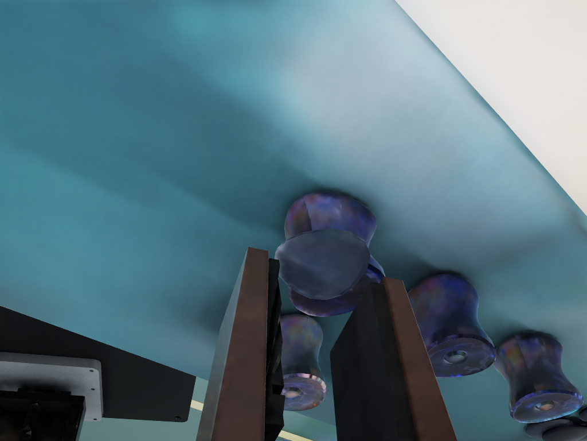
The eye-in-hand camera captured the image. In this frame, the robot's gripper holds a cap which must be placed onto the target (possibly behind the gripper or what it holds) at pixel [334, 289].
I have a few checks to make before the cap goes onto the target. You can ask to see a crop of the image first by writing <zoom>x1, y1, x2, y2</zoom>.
<zoom>190, 80, 460, 350</zoom>
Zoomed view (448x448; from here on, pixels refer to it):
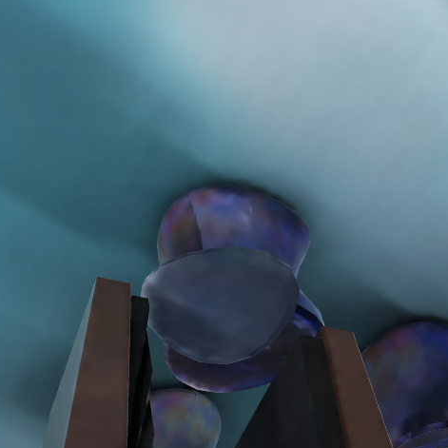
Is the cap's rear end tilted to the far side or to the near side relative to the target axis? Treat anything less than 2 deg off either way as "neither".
near side
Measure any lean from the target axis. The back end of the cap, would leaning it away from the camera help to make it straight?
Yes
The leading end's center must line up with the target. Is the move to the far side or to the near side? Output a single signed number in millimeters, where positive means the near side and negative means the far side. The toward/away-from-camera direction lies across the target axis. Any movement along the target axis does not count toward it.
-12.7
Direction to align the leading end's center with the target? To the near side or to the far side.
far side
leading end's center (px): [219, 302]
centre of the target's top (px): [239, 347]
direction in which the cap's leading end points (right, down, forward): [-0.03, -0.63, 0.78]
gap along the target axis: 2.0 mm
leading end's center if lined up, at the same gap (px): [241, 359]
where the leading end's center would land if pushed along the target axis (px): [218, 290]
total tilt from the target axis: 7 deg
